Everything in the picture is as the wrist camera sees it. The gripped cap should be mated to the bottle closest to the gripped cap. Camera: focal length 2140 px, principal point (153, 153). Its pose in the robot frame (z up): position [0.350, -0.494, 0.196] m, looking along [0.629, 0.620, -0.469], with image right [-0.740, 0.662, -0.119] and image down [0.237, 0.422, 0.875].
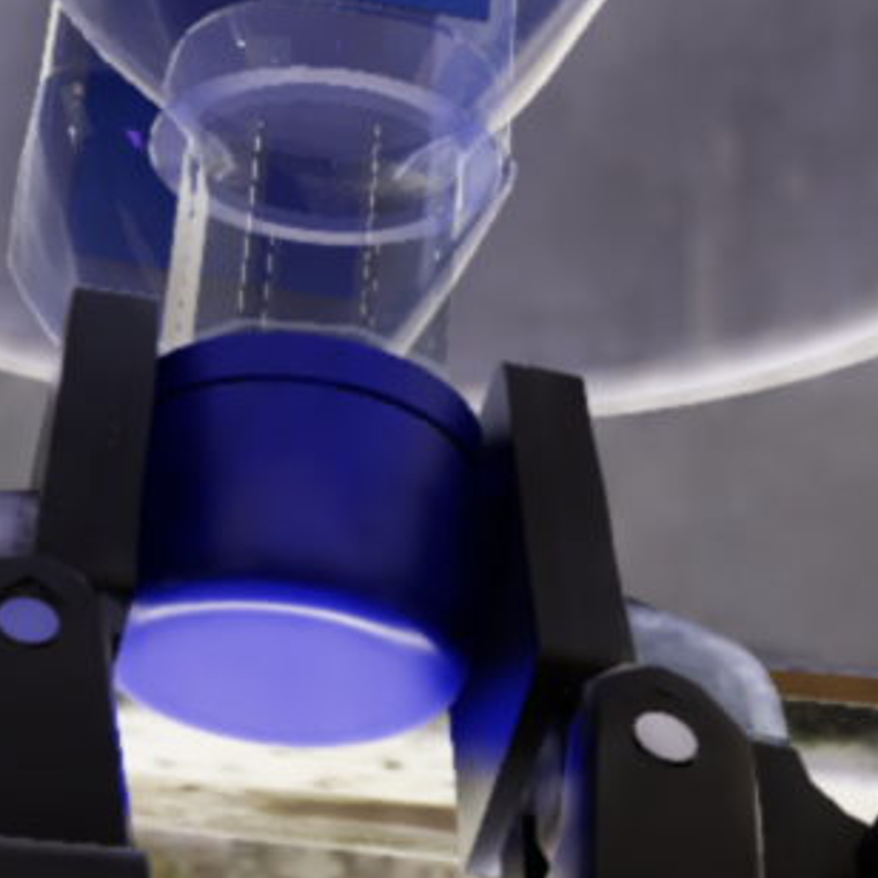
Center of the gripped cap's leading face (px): (297, 437)
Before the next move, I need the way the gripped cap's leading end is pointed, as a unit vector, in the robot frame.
[0.12, 0.14, -0.98]
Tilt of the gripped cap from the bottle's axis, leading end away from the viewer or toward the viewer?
Away
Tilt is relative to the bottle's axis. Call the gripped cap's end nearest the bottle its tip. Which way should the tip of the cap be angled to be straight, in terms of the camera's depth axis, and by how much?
Toward the camera, 10°
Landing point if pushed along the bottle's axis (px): (303, 379)
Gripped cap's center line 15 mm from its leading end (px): (282, 595)
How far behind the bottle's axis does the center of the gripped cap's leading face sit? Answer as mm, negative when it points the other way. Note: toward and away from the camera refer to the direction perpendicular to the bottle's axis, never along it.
0
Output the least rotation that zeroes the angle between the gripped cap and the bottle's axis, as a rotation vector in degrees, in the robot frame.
[-8, 7, 0]
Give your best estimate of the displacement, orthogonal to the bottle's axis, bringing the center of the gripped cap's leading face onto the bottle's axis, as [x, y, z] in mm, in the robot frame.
[0.1, 0.2, 0.0]
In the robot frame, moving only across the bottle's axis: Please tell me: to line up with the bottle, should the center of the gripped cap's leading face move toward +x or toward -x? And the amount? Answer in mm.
0 mm
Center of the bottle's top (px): (303, 380)
